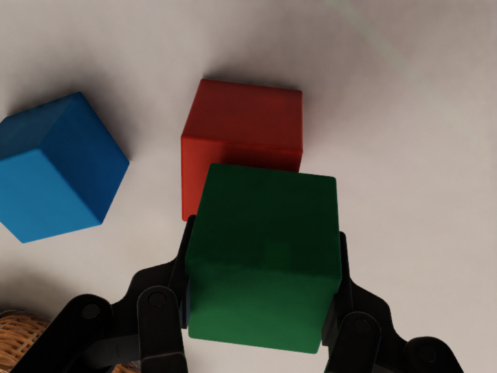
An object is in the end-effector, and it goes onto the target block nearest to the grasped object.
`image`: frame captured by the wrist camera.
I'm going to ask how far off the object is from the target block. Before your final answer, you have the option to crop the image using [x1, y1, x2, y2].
[100, 30, 400, 330]
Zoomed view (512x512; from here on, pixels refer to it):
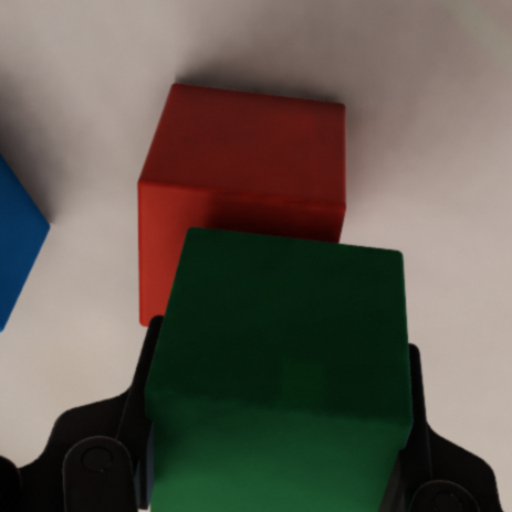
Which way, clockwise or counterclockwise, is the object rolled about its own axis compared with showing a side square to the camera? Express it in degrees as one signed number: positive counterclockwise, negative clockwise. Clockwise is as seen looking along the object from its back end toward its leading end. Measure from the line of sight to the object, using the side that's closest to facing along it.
-1.0
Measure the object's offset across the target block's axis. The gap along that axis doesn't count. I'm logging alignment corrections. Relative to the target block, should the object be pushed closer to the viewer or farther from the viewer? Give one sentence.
It should be pushed closer to the viewer.
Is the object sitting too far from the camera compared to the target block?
Yes
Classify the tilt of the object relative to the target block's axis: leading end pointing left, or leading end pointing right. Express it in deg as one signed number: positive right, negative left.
0.8
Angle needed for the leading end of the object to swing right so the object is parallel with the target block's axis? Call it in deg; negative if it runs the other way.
-0.8
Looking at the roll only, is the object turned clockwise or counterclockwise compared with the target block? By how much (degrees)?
1.3° counterclockwise
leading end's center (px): (285, 309)
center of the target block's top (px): (234, 272)
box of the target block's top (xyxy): [135, 180, 347, 351]
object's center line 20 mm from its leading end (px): (279, 370)
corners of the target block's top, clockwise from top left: (135, 180), (347, 206), (317, 351), (137, 328)
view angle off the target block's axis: 41.9°
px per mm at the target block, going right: 3.9
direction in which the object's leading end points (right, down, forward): [0.10, -0.66, 0.74]
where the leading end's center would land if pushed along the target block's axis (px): (287, 292)
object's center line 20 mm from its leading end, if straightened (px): (280, 369)
